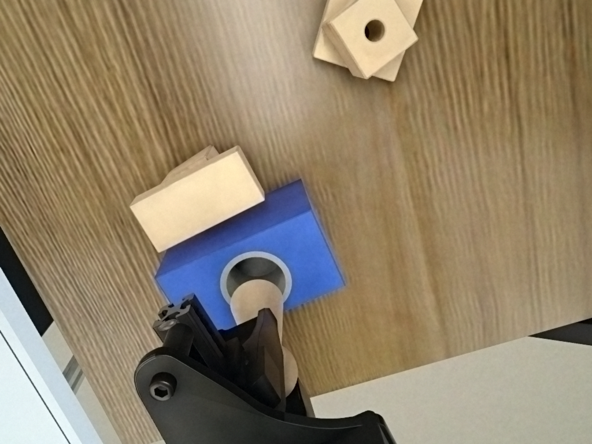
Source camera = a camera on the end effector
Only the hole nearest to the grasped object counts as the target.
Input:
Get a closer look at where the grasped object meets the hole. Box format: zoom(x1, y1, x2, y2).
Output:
zoom(180, 220, 310, 350)
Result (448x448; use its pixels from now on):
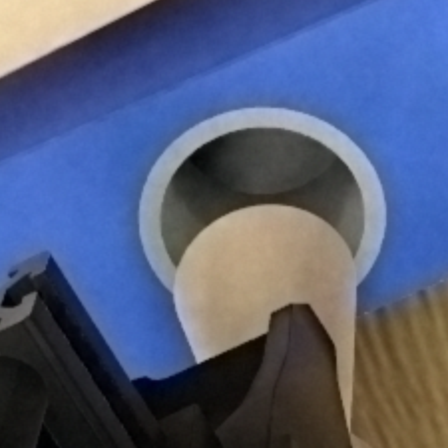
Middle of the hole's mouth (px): [263, 220]
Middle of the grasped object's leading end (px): [265, 285]
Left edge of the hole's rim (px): [160, 221]
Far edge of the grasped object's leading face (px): [266, 364]
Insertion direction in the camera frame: [-0.08, -0.35, 0.93]
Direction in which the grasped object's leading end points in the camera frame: [-0.17, -0.33, 0.93]
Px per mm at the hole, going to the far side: 6.2
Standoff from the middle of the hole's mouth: 17.4 mm
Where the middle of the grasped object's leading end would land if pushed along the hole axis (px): [265, 222]
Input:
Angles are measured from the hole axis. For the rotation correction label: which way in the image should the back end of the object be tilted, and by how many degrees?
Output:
Left, 4.8°
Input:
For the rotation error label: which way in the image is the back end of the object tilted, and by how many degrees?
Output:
Right, 4.8°
